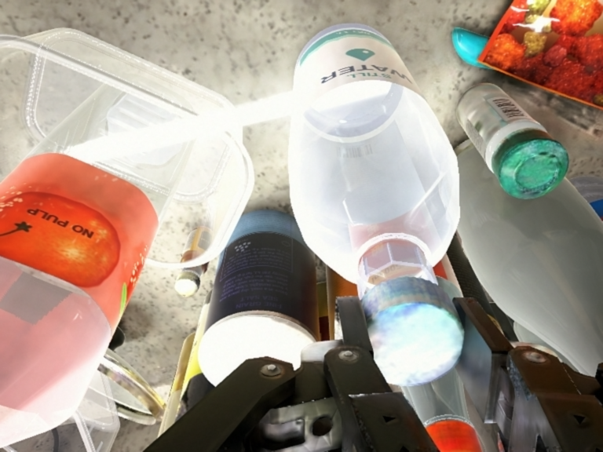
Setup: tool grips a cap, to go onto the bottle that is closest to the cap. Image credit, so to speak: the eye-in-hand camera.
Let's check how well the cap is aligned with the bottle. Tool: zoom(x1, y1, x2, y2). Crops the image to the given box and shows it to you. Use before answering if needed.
zoom(330, 250, 480, 400)
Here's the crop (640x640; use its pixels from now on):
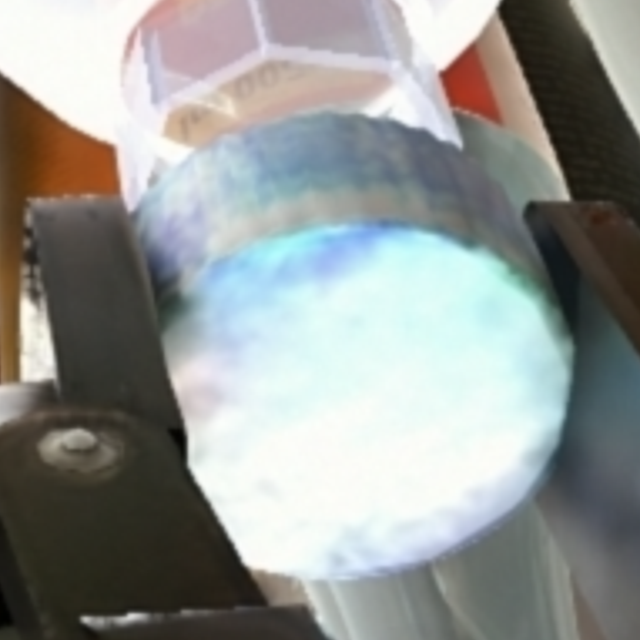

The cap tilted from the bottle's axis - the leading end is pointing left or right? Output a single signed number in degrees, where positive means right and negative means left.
-1

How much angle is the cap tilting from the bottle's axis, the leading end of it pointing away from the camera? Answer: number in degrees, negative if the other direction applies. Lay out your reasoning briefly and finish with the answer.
If it were straight, the cap would be seen about 45° from end-on
It's seen about 37° from end-on
Its rear end leans 45 - 37 = 8° towards the camera, so its leading end points away from the camera
So: 8

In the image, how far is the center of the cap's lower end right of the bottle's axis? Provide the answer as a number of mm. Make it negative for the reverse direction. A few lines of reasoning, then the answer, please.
Leading end at (315, 292), bottle at (291, 175)
Gap along the axis ≈ 13.8 mm
Pushed straight on, it lands at (287, 175)
Its miss has a component of 3.8 px left
Scale that way ≈ 12.32 px/mm
Offset = 3.8 / 12.32 = 0.3 mm
So: -0.3
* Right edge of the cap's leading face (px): (532, 245)
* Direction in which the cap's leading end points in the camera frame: [0.01, -0.43, 0.90]
